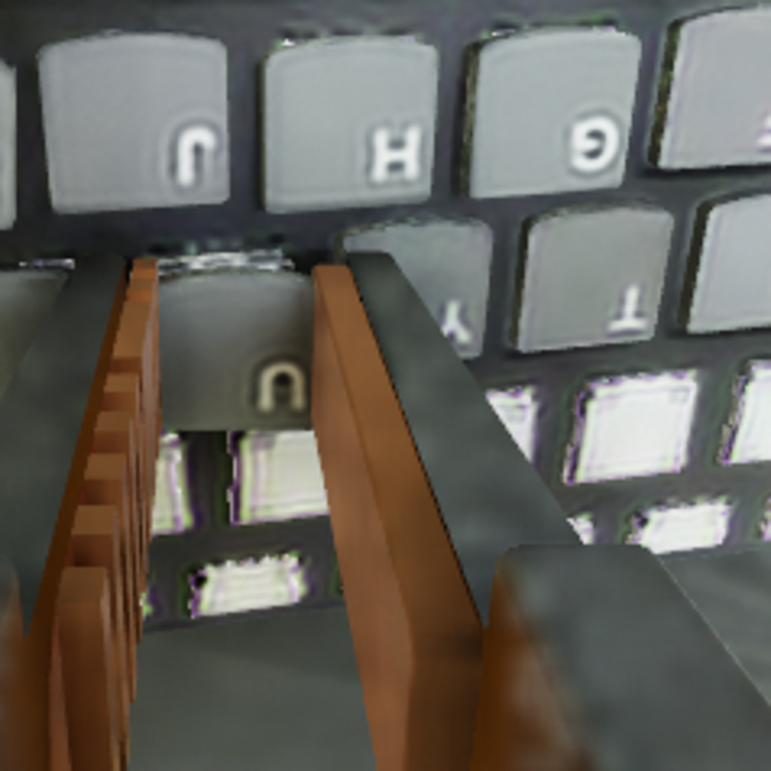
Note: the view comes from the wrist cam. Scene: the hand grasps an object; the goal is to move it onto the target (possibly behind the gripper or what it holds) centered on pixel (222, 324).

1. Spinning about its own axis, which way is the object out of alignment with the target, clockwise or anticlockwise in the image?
It's out clockwise.
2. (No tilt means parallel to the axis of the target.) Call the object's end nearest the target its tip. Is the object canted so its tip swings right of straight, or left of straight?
Right
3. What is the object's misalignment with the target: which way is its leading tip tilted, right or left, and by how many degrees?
Right, 6.9 degrees
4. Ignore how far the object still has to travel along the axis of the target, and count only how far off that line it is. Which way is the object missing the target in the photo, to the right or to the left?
It's missing it to the right.
